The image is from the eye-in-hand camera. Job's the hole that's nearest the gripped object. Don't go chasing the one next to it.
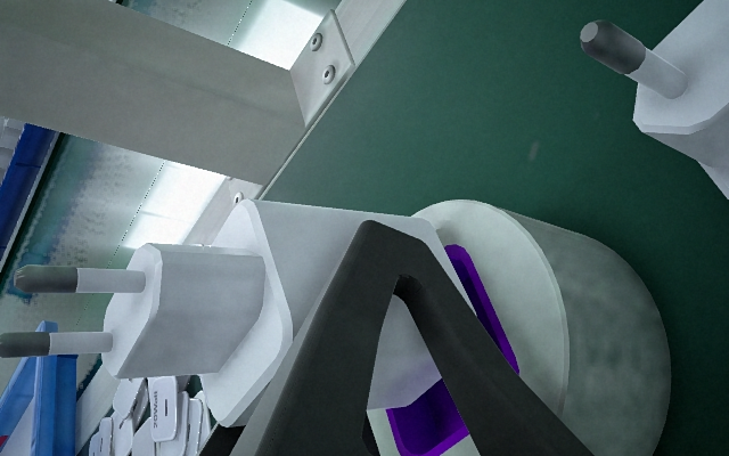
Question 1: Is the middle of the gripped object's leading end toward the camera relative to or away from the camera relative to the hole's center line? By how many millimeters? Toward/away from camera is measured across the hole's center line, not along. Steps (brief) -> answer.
Leading end at [412, 312], hole at [432, 354]
Gap along the axis ≈ 4.9 mm
Pushed straight in, it lands at [428, 315]
Its miss has a component of 8.7 px away from the camera
Scale that way ≈ 3.07 px/mm
Offset = 8.7 / 3.07 = 2.8 mm
Final answer: 2.8 mm away
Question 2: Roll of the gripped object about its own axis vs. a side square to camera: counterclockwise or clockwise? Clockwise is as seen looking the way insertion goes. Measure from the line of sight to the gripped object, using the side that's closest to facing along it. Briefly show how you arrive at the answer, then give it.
Across its leading end, its midline runs from [386, 252] to [441, 379]
Square to the camera, that would run from [411, 237] to [413, 388]
So it's rolled about 33° counterclockwise
Final answer: Counterclockwise
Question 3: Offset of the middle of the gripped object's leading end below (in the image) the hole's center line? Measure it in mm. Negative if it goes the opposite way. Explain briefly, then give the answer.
Leading end at [412, 312], hole at [432, 354]
Gap along the axis ≈ 4.9 mm
Pushed straight in, it lands at [428, 315]
Its miss has a component of 38.3 px up in the image
Scale that way ≈ 4.56 px/mm
Offset = 38.3 / 4.56 = 8.4 mm
Final answer: -8.4
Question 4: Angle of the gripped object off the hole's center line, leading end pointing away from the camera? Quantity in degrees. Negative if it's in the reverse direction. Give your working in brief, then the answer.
If it were straight, the gripped object would be seen about 49° from end-on
It's seen about 49° from end-on
Its back end leans 49 - 49 = 0°
Final answer: 0
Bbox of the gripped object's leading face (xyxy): [351, 207, 491, 415]
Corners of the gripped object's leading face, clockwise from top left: [426, 207], [491, 338], [399, 415], [351, 292]
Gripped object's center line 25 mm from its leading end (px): [317, 312]
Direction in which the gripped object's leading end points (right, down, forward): [0.80, 0.07, 0.60]
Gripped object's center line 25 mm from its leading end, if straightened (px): [318, 296]
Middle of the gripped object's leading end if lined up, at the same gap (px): [416, 352]
